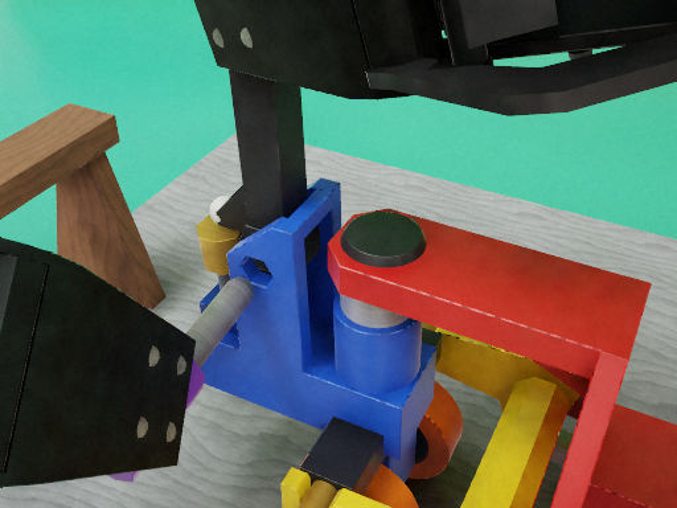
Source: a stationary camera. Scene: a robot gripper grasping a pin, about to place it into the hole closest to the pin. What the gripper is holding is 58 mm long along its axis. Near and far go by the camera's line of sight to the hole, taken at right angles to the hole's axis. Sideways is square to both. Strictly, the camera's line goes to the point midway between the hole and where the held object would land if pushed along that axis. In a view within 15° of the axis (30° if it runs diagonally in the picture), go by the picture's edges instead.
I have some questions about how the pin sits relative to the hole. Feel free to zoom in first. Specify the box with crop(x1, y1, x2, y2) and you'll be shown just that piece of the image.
crop(170, 220, 310, 360)
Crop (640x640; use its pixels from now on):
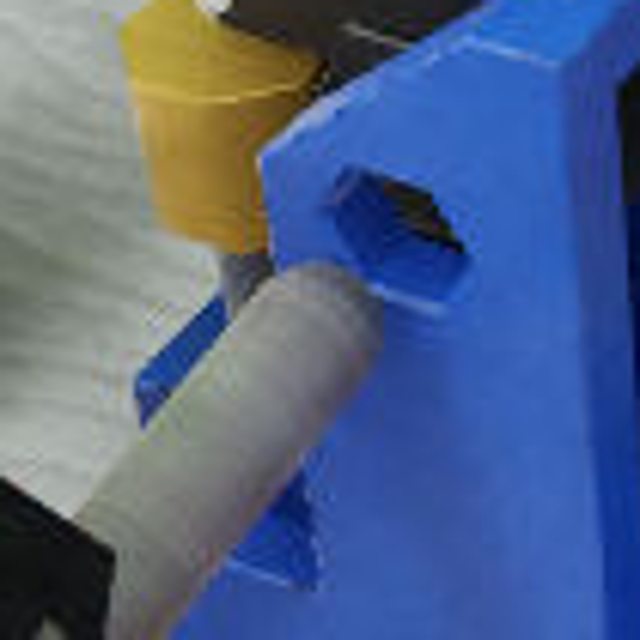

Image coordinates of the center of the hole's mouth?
(395, 241)

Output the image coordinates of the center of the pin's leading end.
(340, 300)

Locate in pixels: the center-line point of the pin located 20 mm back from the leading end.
(150, 537)

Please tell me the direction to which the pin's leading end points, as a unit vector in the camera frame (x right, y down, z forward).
[0.43, -0.61, 0.66]

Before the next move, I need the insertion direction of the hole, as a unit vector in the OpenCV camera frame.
[0.46, -0.55, 0.69]

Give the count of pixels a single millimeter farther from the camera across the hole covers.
11.1

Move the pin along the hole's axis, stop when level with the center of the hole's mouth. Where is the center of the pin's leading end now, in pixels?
(353, 286)

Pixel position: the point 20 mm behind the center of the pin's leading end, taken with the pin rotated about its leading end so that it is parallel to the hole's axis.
(135, 517)

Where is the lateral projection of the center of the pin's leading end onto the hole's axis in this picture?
(382, 255)

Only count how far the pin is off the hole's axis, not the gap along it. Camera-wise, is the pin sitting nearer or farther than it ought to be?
farther

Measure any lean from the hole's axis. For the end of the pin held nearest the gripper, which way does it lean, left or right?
right
